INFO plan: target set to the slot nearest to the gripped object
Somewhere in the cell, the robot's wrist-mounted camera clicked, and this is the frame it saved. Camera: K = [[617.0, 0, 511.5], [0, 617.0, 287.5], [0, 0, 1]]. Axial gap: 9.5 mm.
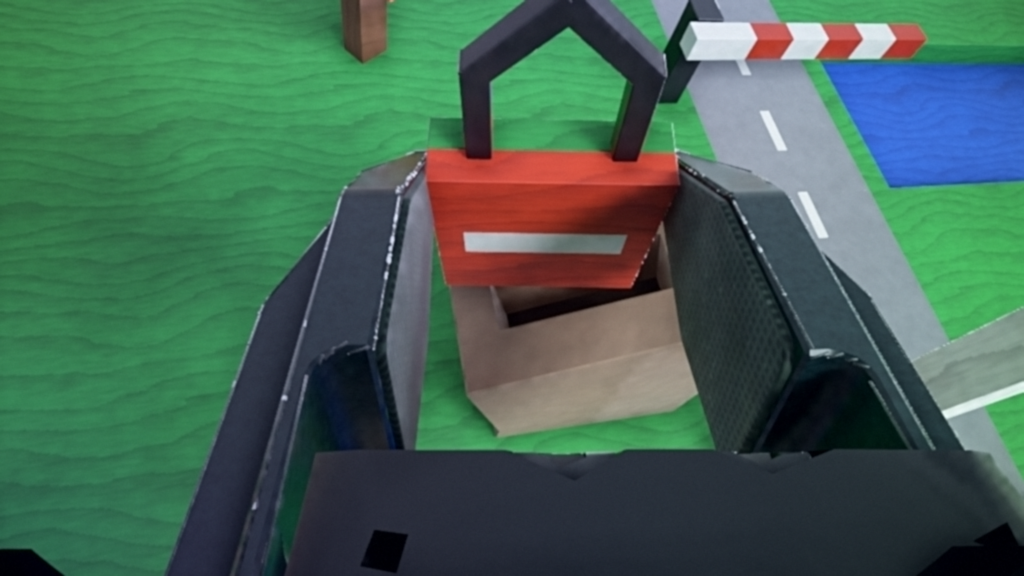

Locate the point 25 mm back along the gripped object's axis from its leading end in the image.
(546, 196)

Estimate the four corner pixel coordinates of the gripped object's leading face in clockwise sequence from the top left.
(448, 233), (627, 236), (631, 288), (445, 285)

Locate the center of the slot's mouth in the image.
(580, 281)

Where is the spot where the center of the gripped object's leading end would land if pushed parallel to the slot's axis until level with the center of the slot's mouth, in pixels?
(543, 280)

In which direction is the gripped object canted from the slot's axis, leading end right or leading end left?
Left

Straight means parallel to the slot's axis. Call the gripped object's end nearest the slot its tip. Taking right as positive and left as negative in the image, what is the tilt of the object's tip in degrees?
-10°

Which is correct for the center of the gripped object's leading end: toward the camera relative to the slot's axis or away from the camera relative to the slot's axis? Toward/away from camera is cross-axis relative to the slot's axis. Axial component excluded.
Away

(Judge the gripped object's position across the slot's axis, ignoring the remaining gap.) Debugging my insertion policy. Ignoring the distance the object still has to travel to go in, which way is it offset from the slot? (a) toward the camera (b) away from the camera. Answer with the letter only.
b

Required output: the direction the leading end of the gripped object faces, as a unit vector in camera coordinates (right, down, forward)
[-0.02, 0.40, 0.92]

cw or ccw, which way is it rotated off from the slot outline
cw

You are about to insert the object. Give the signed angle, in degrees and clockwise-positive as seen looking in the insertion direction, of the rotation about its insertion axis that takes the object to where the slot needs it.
-12°

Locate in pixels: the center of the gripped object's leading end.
(538, 260)

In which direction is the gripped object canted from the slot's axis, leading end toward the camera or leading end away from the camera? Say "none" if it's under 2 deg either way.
Away

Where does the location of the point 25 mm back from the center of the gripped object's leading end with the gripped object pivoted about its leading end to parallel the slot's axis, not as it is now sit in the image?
(518, 194)

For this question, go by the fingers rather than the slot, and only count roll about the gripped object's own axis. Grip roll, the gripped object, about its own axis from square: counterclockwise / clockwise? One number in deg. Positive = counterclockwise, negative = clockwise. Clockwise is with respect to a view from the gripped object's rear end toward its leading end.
-2
